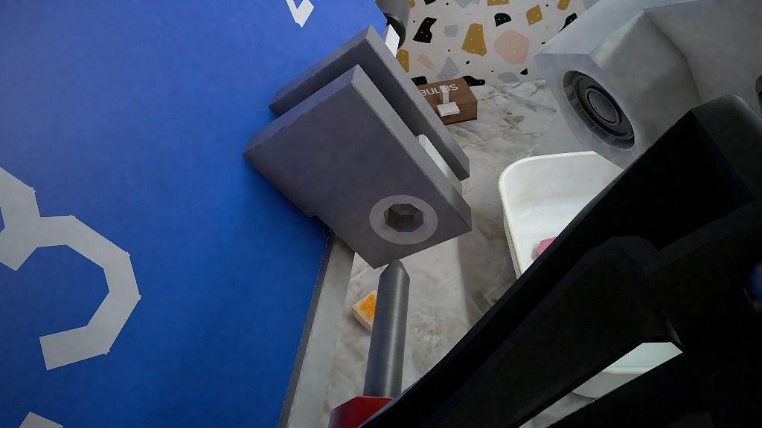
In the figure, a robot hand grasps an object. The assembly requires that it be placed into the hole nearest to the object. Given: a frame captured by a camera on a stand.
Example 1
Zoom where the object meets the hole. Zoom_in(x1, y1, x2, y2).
zoom_in(240, 180, 440, 380)
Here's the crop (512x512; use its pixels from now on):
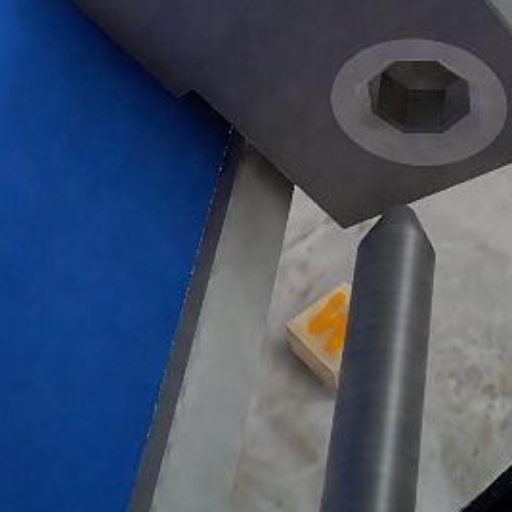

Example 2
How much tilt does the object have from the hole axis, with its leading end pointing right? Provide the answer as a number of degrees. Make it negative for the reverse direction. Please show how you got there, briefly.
Leading end at (400, 212)
20 mm back along its center line: (380, 399)
If it were straight, that would be at (378, 403)
The difference has a component of 1.2 px right
At about 12.6 px/mm, that's 1.2 / 12.6 = 0.1 mm
Its tail end leans asin(0.1 / 20) = 0° that way
Answer: 0

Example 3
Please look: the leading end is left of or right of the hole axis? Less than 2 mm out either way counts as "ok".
ok

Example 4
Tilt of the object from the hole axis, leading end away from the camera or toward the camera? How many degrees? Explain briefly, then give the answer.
Leading end at (400, 212)
20 mm back along its center line: (380, 399)
If it were straight, that would be at (378, 403)
The difference has a component of 3.4 px toward the camera
At about 6.79 px/mm, that's 3.4 / 6.79 = 0.5 mm
Its tail end leans asin(0.5 / 20) = 1° that way, so its leading end points away from the camera
Answer: 1 deg away

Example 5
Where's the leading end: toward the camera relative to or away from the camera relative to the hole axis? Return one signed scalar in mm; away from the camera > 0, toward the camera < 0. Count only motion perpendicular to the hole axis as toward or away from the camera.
8.0

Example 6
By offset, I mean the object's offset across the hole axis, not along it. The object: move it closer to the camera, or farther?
Closer

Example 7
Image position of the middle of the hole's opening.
(418, 105)

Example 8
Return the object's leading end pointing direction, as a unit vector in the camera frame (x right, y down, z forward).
[0.11, -0.67, 0.74]

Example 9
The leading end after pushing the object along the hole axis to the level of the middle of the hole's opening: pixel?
(406, 163)
